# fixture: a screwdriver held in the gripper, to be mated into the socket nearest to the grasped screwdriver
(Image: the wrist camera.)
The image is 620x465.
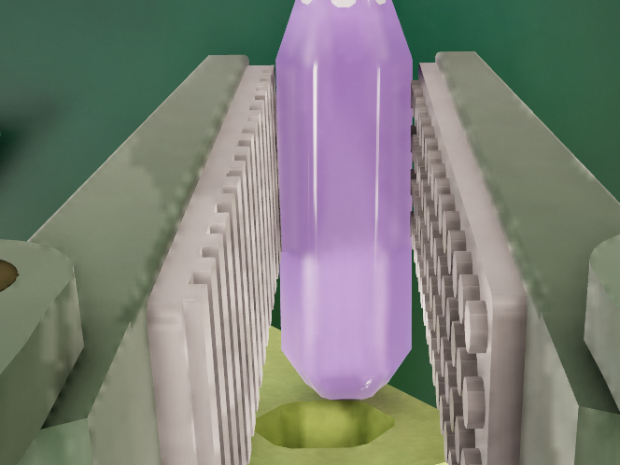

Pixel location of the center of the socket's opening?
(322, 423)
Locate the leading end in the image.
(346, 380)
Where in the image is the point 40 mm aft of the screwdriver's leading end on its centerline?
(344, 66)
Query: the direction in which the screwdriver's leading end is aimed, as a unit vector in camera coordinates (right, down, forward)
[0.00, 0.92, 0.40]
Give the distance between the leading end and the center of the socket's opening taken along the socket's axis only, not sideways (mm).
2.9 mm
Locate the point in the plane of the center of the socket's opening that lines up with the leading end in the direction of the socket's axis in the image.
(347, 402)
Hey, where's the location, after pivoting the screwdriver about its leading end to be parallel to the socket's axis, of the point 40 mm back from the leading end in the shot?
(342, 59)
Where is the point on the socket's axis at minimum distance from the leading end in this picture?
(322, 400)
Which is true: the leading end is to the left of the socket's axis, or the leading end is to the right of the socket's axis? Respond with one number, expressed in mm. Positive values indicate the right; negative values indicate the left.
3.1
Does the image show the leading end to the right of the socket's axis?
Yes
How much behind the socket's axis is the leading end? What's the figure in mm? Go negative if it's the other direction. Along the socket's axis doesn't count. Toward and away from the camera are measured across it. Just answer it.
7.5
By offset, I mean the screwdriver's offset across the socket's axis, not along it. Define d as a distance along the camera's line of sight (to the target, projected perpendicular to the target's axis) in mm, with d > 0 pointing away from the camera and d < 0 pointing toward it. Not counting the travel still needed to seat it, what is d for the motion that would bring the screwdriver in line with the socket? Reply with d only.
-7.5
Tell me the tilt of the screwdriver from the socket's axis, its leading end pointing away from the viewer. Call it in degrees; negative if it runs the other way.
10
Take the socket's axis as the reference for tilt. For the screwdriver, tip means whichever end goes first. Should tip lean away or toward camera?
toward
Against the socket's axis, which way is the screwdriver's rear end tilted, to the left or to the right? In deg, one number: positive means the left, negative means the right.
0
